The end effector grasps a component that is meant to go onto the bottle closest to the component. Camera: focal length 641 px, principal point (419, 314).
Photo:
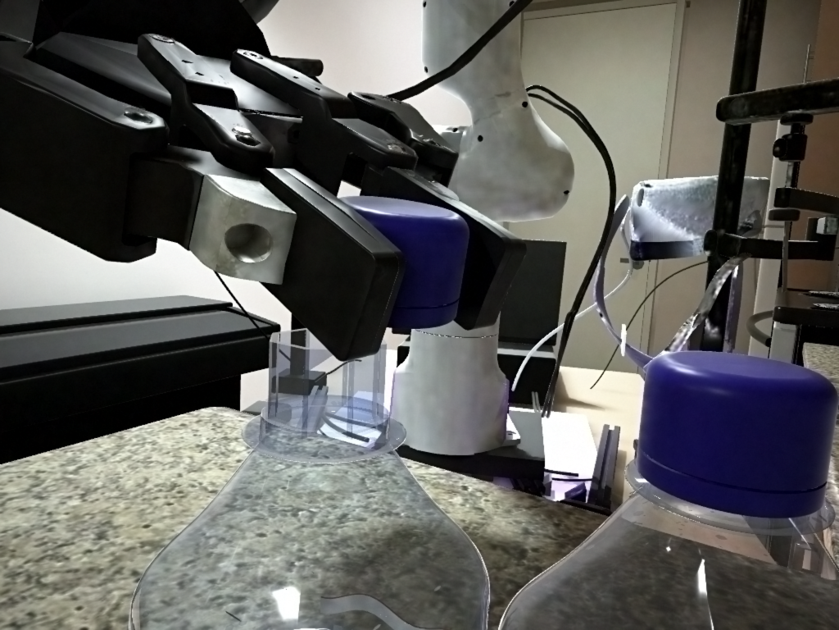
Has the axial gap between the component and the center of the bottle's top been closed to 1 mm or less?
no
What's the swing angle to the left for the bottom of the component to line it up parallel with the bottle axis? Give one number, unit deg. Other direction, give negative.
-4
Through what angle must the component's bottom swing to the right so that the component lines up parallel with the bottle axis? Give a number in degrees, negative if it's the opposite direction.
4
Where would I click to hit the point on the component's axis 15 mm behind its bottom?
(395, 234)
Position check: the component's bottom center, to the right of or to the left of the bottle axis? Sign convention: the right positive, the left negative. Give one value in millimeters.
11.3
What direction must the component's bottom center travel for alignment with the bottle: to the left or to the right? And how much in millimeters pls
11.3 mm left
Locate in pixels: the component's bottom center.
(386, 305)
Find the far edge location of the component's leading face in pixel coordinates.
(385, 287)
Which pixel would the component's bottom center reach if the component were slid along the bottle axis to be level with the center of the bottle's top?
(384, 335)
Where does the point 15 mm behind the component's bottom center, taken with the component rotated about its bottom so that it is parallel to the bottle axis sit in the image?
(389, 232)
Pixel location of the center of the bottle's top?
(328, 338)
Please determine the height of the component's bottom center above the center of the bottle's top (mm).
6.3
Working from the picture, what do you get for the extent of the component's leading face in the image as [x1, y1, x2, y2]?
[315, 285, 456, 329]
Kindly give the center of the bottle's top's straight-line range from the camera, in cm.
12.8 cm
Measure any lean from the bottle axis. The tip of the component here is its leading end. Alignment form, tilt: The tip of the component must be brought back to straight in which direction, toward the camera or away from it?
The tip must be brought back 9° toward the camera.
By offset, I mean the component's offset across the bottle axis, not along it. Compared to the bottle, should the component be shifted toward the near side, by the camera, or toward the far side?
Toward the near side, 5.4 mm.
